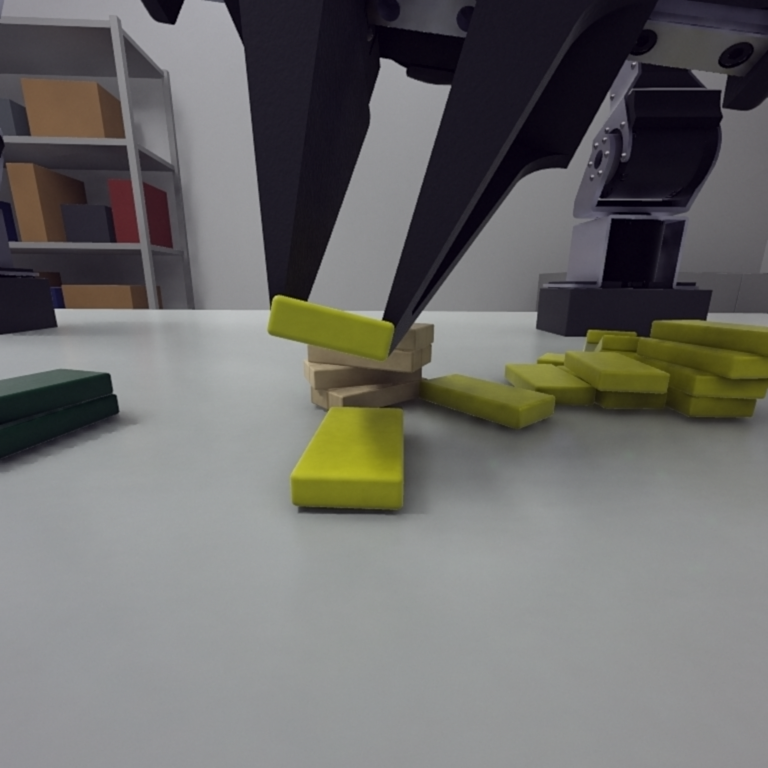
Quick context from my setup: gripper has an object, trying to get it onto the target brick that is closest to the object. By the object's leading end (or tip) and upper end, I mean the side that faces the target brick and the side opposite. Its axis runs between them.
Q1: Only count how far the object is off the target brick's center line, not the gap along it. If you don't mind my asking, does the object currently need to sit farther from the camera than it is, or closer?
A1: closer

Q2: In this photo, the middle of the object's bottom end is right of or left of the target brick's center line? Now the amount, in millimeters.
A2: Left, 5 mm

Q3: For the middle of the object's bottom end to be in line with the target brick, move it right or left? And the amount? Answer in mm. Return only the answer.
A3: Right, 5 mm

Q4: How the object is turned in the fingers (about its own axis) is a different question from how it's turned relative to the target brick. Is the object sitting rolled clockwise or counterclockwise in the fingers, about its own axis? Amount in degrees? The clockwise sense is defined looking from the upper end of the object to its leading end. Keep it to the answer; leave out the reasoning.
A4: Counterclockwise, 12°

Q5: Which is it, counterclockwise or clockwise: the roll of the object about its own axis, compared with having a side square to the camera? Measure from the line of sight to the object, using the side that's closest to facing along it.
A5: Clockwise

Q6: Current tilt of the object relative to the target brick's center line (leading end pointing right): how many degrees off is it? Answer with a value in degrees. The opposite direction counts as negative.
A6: -14

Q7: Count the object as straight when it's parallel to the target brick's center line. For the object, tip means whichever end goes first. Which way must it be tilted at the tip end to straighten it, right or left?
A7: right

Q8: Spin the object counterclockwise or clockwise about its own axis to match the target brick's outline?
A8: Clockwise

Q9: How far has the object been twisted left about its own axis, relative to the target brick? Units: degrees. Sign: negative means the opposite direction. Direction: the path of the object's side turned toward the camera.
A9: -7

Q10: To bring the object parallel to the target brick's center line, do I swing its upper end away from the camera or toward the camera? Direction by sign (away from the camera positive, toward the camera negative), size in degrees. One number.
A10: -5

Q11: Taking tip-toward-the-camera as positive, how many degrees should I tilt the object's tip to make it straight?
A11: -5 degrees

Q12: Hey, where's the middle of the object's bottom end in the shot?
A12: [334, 343]

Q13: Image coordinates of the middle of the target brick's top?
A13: [356, 433]

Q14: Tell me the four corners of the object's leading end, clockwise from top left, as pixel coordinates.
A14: [264, 334], [301, 331], [376, 349], [386, 363]

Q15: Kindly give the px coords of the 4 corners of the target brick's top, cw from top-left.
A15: [329, 406], [404, 408], [400, 477], [283, 472]

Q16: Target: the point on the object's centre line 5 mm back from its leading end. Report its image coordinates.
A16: [339, 321]

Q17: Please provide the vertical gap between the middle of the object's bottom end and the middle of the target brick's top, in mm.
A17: 21 mm

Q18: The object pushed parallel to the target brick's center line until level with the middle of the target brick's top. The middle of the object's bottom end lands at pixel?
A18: [336, 432]

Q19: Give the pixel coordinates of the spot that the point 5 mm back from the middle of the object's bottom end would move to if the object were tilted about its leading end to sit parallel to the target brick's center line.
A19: [333, 321]

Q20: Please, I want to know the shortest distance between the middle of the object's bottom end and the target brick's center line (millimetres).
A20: 5 mm
